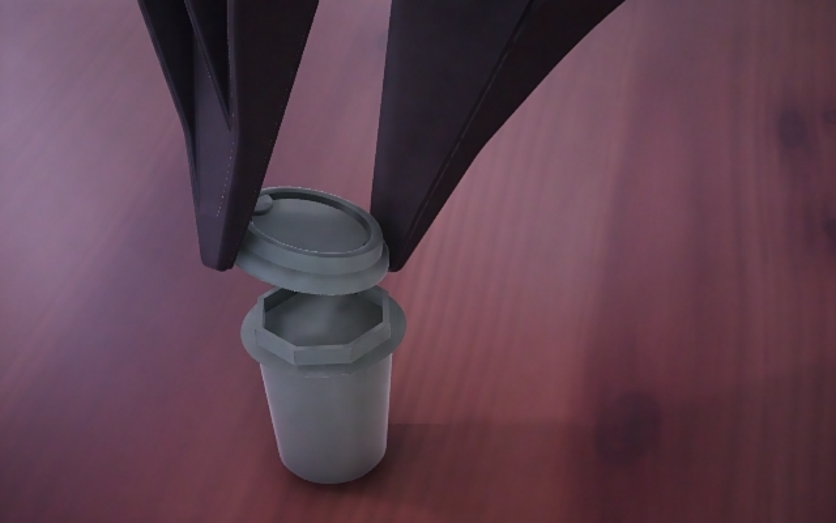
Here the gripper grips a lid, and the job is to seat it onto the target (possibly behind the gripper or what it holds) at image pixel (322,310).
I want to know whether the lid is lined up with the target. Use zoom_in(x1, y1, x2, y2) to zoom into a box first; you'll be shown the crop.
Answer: zoom_in(140, 130, 450, 440)
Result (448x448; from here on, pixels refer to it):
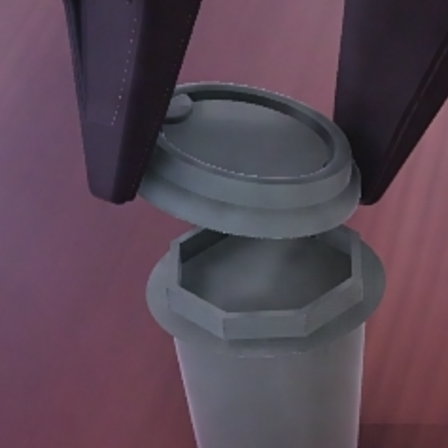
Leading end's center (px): [237, 174]
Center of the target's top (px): [264, 259]
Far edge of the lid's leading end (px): [231, 117]
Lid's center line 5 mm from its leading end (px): [244, 144]
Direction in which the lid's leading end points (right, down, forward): [-0.22, 0.86, 0.45]

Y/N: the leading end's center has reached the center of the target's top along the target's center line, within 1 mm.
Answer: No
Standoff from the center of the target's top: 14.0 mm
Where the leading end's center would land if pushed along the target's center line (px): [244, 253]
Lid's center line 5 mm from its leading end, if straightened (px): [235, 145]

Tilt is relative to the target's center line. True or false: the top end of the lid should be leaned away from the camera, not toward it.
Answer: False

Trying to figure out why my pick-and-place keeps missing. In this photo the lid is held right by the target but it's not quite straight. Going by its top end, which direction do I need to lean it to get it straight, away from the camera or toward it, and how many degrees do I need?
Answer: Toward the camera, 4°

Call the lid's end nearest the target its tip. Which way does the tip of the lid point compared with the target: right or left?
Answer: Left

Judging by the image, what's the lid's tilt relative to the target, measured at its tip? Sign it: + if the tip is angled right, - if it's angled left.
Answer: -15°

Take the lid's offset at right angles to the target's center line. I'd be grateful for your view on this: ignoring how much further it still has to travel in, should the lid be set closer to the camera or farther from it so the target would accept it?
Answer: closer

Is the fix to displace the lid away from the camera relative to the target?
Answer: No

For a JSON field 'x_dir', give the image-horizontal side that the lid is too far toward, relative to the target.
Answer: left

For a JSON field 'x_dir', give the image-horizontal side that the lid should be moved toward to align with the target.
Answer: right
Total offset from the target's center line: 3.6 mm
